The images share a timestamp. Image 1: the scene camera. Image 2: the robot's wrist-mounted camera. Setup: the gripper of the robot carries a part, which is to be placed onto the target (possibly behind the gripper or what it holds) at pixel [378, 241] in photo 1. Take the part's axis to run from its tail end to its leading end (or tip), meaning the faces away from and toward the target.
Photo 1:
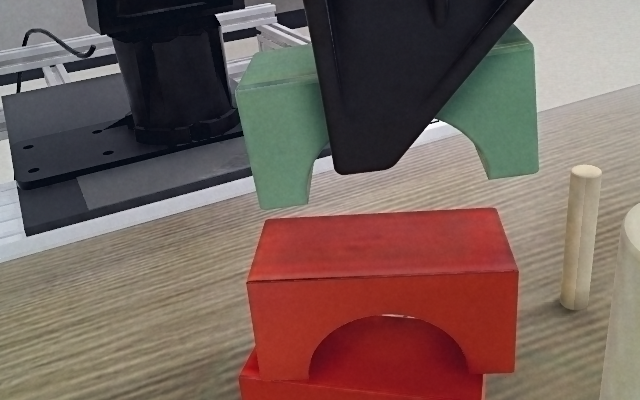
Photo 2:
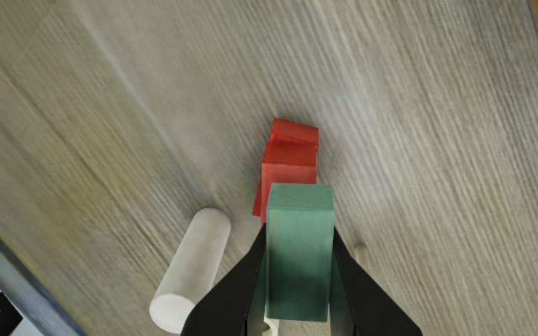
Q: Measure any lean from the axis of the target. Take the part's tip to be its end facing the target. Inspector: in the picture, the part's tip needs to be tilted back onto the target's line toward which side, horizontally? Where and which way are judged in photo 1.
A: Left

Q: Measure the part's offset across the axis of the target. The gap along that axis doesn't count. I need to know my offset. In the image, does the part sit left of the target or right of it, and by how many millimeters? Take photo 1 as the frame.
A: Right of it, 4.3 mm

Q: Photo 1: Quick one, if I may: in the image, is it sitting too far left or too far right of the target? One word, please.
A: right

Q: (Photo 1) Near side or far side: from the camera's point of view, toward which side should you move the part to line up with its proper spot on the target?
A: Near side
